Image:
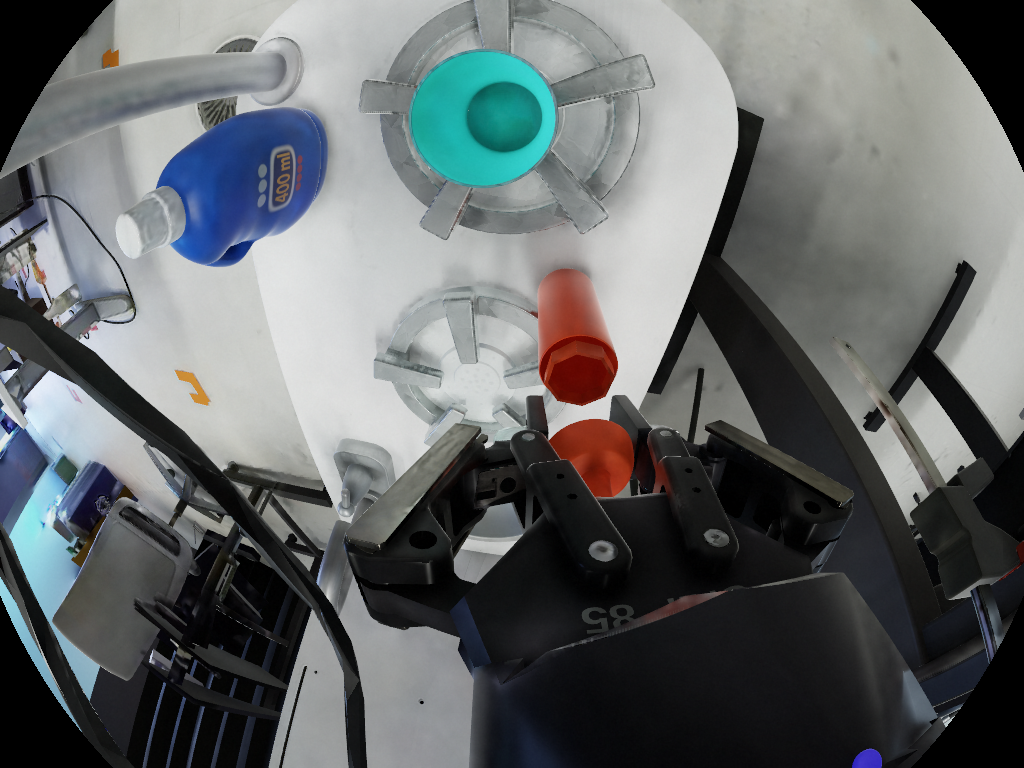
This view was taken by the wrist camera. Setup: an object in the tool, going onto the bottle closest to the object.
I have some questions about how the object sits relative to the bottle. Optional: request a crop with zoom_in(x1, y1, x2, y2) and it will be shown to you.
zoom_in(470, 350, 710, 590)
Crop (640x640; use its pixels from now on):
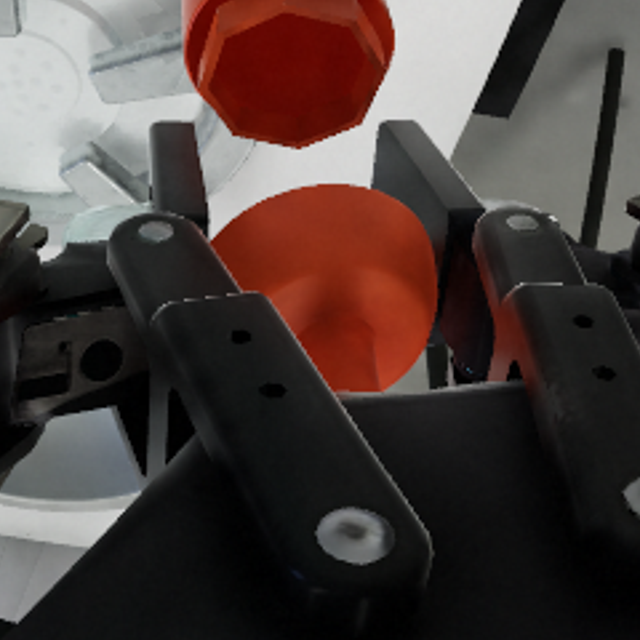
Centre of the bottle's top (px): [291, 81]
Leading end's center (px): [313, 283]
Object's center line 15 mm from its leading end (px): [332, 356]
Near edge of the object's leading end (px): [305, 184]
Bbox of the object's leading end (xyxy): [190, 182, 432, 369]
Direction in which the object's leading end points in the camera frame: [-0.02, -0.50, 0.87]
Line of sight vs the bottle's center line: 40 degrees
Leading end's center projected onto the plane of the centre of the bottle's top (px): [304, 139]
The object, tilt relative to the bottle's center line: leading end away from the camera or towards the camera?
Away
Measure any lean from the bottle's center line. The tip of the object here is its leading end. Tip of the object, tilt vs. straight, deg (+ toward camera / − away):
-9°
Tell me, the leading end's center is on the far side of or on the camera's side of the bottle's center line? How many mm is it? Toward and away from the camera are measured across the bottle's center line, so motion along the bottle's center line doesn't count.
12.6 mm to the far side
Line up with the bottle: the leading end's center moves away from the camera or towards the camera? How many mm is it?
12.6 mm towards
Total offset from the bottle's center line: 12.7 mm
